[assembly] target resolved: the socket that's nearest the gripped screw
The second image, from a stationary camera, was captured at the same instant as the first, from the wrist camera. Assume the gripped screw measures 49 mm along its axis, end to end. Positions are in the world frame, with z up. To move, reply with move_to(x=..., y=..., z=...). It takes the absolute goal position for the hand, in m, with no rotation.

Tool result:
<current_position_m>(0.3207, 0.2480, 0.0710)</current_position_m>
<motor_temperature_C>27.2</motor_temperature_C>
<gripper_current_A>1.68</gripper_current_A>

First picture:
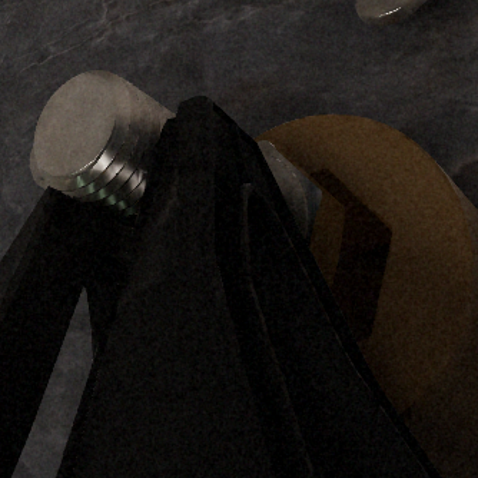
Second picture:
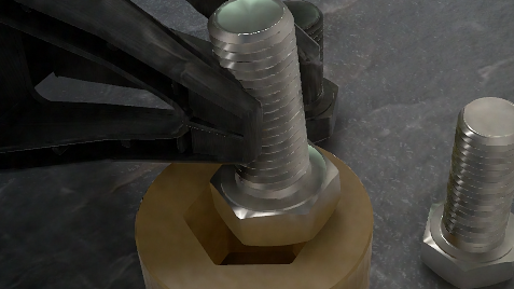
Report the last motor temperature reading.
27.2 C
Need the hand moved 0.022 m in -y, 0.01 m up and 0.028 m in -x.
move_to(x=0.2927, y=0.2260, z=0.0810)
